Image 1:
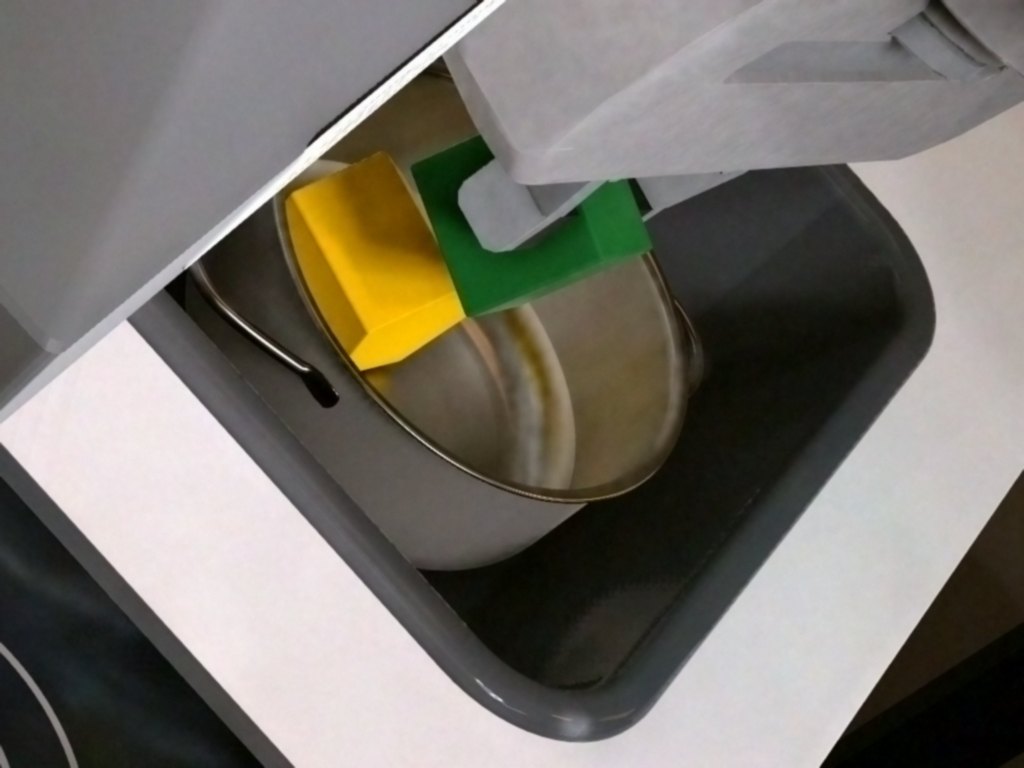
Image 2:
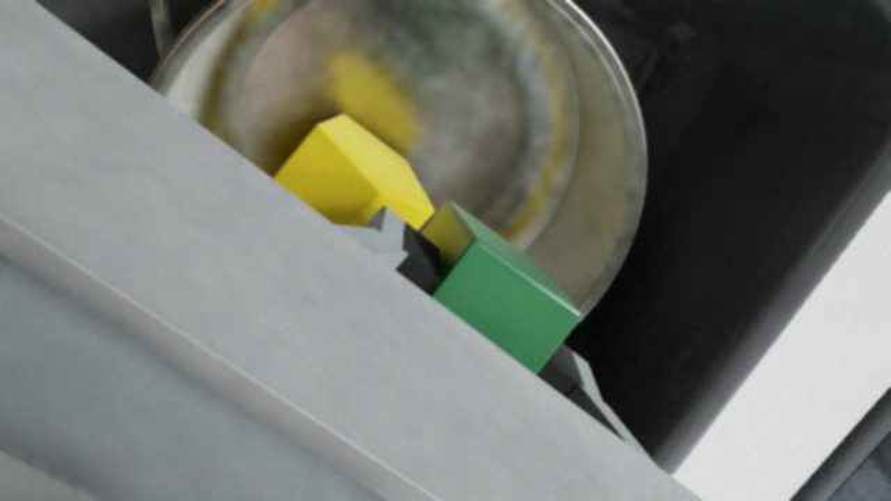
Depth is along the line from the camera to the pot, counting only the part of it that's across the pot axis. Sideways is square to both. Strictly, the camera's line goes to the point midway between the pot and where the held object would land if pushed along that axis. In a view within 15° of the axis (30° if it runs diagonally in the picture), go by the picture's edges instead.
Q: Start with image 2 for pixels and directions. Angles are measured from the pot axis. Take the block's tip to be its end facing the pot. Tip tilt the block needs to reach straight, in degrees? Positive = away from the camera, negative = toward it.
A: -17°
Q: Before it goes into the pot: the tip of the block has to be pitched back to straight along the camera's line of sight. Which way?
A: Toward the lens
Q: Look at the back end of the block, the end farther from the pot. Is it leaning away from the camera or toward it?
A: Toward it
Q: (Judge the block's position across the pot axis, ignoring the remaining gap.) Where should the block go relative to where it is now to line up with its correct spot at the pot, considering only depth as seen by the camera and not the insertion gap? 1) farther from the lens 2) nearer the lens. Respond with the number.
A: 2
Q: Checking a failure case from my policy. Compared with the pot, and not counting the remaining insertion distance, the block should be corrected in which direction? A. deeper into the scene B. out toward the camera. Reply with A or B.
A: B
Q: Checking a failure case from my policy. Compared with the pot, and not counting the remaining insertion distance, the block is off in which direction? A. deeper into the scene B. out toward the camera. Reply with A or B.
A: A
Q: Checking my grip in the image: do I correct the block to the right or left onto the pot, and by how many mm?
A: Left, 6.2 mm
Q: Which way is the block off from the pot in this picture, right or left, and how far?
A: Right, 6.2 mm
